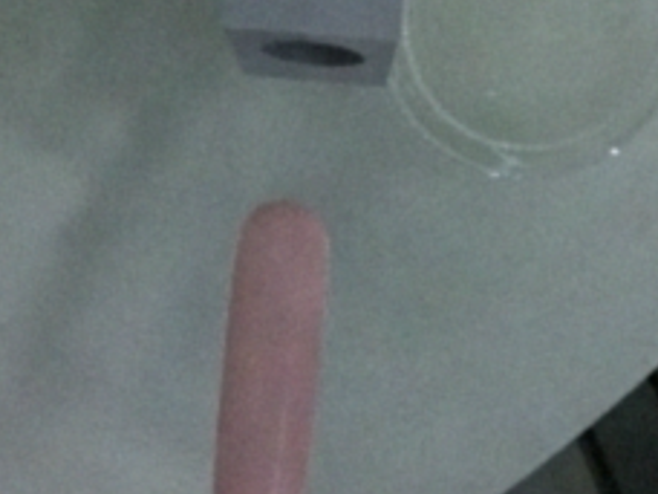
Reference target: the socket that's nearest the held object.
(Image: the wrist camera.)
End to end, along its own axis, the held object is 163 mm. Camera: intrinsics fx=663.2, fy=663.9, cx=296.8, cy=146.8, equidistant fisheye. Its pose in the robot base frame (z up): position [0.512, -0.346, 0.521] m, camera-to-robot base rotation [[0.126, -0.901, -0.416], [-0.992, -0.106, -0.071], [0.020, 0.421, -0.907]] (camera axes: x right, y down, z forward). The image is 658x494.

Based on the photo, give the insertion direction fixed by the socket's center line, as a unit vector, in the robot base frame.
[0.82, -0.01, -0.57]

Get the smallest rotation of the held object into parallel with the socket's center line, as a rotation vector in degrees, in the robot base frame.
[0, -12, 1]

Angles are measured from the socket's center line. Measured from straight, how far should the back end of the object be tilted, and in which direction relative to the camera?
12.2°, away from the camera

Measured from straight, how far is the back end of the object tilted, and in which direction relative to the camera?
12.2°, toward the camera

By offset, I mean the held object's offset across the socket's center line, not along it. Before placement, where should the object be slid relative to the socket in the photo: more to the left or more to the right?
It should be slid more to the right.

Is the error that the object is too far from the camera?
Yes

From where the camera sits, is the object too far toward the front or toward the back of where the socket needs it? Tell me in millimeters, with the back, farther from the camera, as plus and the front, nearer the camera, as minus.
+5.7 mm
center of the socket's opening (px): x=313, y=54
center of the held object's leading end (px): x=286, y=201
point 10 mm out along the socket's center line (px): x=307, y=115
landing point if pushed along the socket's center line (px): x=301, y=63
